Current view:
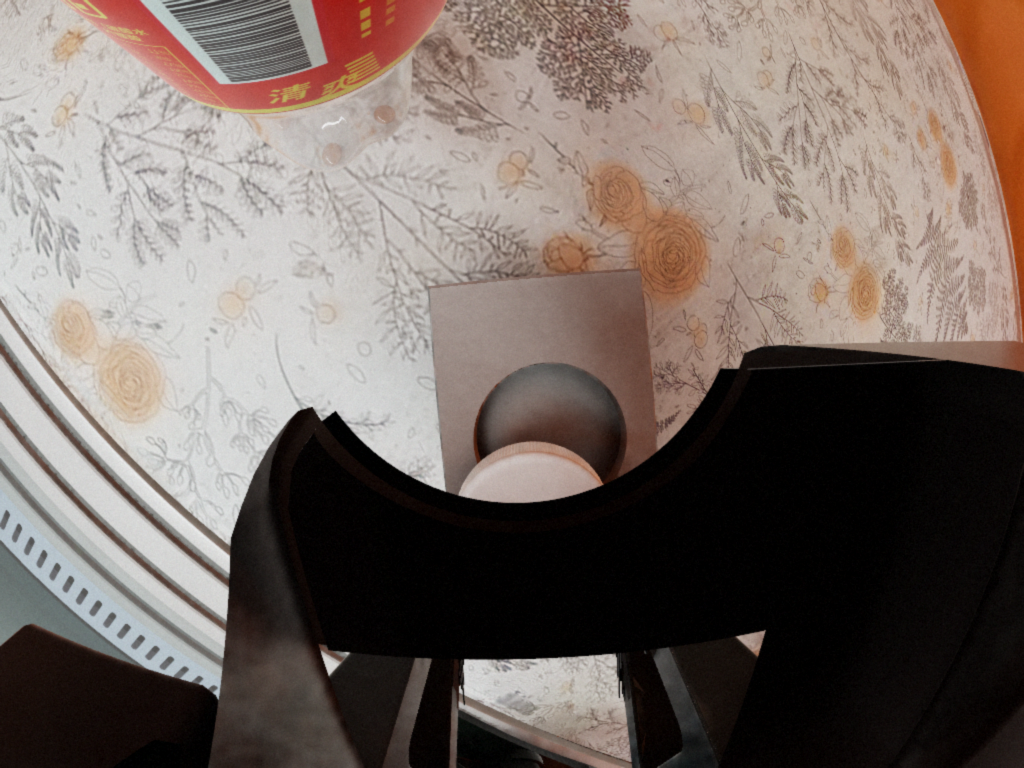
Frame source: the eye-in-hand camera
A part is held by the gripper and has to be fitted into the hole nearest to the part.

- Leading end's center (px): (532, 517)
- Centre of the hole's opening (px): (550, 439)
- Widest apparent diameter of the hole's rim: 154 px
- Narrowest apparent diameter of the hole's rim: 151 px
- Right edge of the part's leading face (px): (609, 516)
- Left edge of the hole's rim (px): (473, 439)
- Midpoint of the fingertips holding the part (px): (533, 528)
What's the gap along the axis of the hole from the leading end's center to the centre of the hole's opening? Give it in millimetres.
Unclear from nearly end-on: roughly 0 to 12 mm. A look from the side would settle it.
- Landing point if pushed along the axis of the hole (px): (532, 507)
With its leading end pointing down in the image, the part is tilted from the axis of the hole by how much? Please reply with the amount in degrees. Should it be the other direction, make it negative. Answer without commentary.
0
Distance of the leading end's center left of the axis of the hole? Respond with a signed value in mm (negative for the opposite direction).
4.9
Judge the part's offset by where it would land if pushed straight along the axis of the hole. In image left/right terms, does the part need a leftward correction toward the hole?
No
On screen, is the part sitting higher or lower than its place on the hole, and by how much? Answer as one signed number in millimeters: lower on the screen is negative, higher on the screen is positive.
-18.9 mm
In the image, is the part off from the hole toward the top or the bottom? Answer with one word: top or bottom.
bottom
